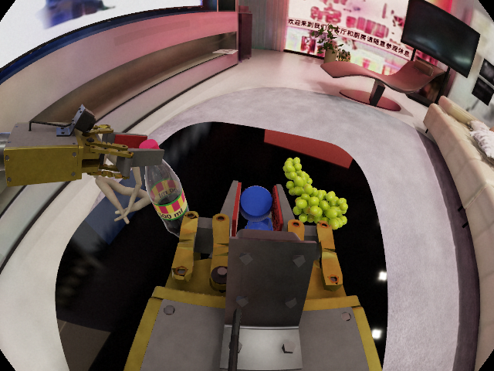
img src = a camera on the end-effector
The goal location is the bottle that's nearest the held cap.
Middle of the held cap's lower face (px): [255, 206]
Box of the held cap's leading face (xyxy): [239, 191, 271, 222]
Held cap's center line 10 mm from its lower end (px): [255, 202]
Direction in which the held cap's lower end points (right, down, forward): [-0.02, 0.40, 0.92]
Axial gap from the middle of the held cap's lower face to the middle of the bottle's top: 18 mm
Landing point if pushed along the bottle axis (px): [254, 216]
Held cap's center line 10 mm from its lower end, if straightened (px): [255, 199]

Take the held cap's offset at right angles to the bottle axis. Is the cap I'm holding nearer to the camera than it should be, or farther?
It's farther than it should be.

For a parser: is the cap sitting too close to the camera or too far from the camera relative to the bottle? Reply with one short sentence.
It is too far from the camera.

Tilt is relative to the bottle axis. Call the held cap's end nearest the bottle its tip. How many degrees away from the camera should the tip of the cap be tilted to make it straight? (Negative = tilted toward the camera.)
-19°

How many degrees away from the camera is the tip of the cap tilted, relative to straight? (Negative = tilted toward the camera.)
19°
